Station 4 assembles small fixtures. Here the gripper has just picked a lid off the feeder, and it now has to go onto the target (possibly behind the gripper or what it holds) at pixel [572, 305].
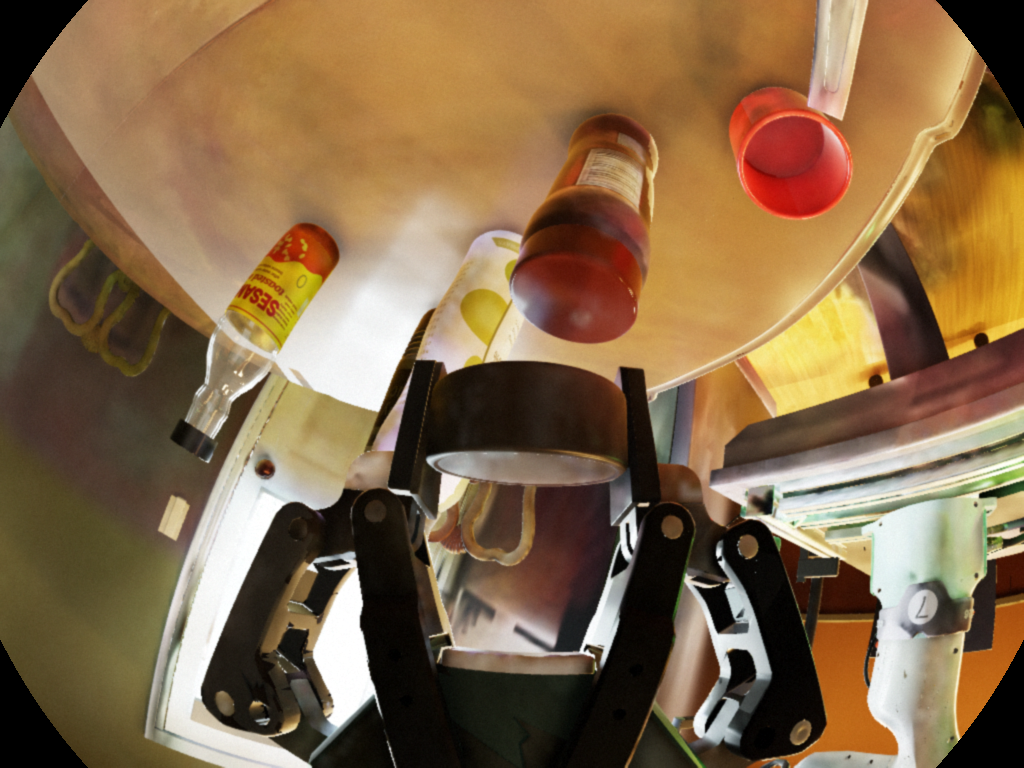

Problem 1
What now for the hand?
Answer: Swing the lid's back end 14 deg to the left and 5 deg nearer to the camera, pivoting on its leading end. Shift the lid 3.6 mm to the right. Then push it straight on.
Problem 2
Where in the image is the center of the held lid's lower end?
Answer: [529, 400]
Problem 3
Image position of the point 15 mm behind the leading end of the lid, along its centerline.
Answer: [527, 457]
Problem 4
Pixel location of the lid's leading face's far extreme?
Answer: [520, 427]
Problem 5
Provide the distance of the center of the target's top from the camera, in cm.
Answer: 12.1 cm
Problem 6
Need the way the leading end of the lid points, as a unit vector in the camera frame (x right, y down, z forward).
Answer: [0.05, -0.93, 0.38]
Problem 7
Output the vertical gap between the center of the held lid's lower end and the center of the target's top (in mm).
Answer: 35.0 mm
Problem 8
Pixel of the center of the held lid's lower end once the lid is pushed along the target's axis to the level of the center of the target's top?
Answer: [560, 301]
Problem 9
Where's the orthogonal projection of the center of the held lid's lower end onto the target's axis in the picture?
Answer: [542, 405]
